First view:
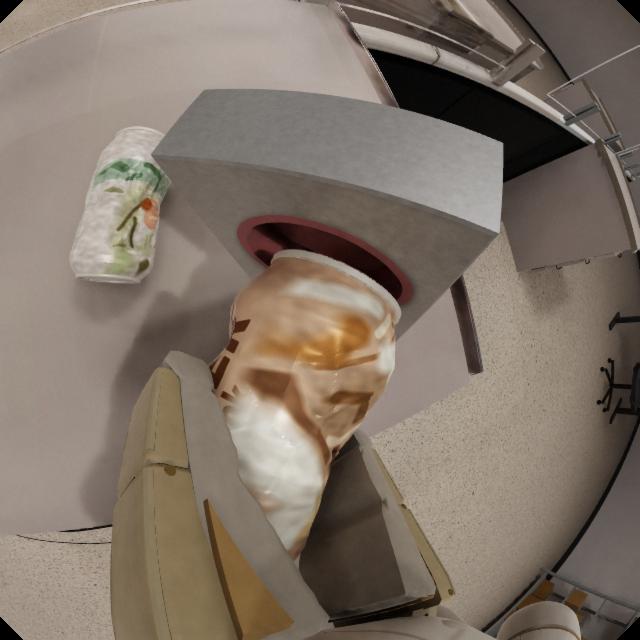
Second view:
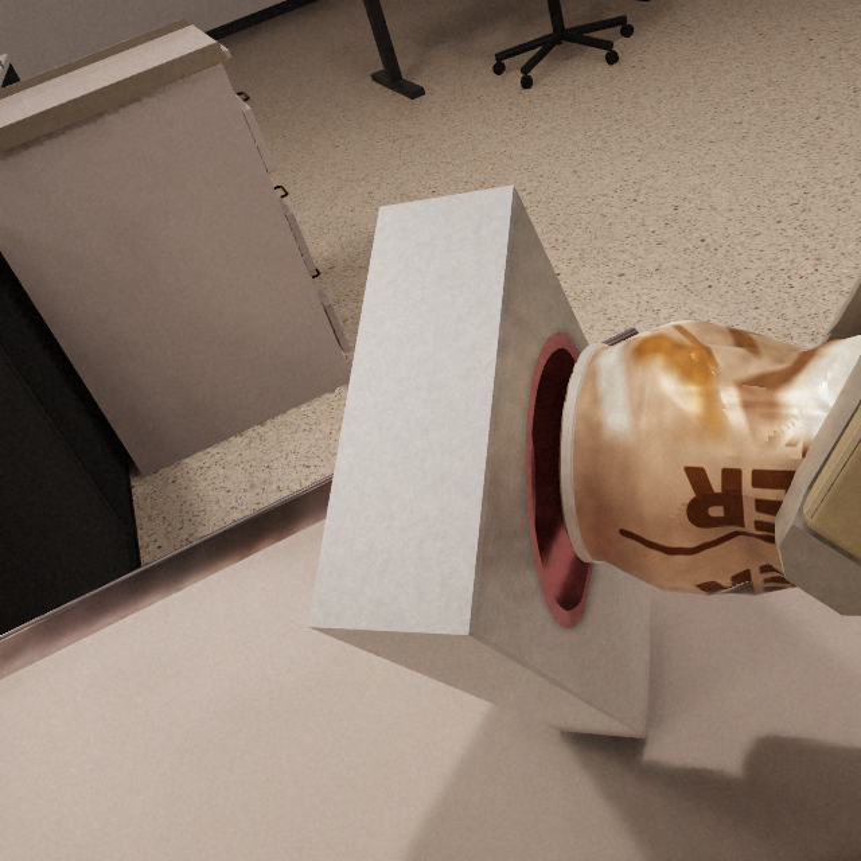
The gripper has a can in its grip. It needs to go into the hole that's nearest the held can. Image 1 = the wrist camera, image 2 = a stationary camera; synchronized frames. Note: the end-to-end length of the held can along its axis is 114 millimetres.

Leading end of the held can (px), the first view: (336, 288)
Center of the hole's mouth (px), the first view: (322, 269)
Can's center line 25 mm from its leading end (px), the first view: (308, 345)
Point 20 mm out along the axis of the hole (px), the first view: (303, 316)
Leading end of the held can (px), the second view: (592, 452)
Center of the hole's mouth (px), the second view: (568, 477)
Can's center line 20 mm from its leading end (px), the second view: (673, 455)
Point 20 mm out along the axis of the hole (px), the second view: (650, 475)
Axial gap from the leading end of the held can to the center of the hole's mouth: 5 mm
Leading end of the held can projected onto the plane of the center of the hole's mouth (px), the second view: (572, 453)
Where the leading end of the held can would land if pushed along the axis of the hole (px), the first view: (340, 277)
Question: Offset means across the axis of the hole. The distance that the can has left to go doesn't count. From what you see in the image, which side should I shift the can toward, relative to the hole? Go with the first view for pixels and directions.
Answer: The left
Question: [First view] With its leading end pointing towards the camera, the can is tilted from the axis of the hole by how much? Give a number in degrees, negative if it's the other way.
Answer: 0
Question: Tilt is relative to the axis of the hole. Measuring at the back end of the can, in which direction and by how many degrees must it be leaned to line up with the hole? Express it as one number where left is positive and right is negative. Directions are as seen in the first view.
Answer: -5°
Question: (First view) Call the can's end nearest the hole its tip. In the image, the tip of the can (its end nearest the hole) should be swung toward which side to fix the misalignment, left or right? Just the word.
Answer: left
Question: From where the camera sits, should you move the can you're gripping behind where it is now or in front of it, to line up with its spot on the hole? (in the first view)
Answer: In front
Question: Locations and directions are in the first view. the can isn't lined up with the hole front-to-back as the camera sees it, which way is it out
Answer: back, away from the camera
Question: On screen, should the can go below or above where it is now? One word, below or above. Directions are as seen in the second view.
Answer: below
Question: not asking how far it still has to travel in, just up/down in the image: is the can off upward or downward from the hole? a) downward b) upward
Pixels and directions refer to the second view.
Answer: b
